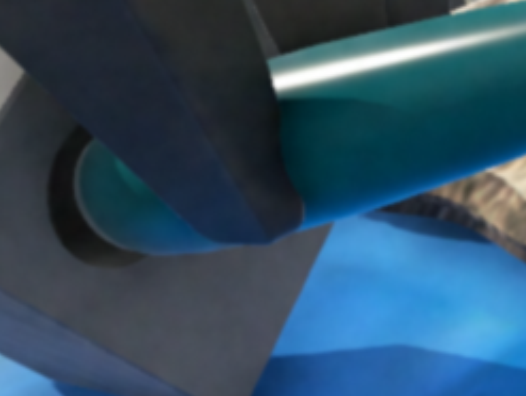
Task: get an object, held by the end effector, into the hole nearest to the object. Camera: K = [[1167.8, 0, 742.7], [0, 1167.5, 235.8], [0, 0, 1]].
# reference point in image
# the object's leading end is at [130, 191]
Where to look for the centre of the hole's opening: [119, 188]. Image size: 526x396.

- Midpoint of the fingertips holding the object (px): [336, 194]
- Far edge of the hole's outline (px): [181, 199]
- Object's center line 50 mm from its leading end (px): [437, 101]
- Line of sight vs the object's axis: 28°
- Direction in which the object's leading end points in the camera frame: [-0.81, 0.13, 0.57]
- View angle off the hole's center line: 43°
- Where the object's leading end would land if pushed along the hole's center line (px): [118, 189]
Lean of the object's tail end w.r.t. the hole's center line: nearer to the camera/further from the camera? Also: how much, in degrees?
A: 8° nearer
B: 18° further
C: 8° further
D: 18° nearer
D
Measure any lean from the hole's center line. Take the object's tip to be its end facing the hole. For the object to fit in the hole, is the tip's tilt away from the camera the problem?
Yes
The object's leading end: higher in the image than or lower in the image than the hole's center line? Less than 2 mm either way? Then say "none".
none
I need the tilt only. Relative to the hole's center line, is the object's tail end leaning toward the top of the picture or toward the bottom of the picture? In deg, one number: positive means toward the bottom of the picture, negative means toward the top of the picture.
-13
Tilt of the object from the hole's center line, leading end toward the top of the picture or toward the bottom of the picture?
Down
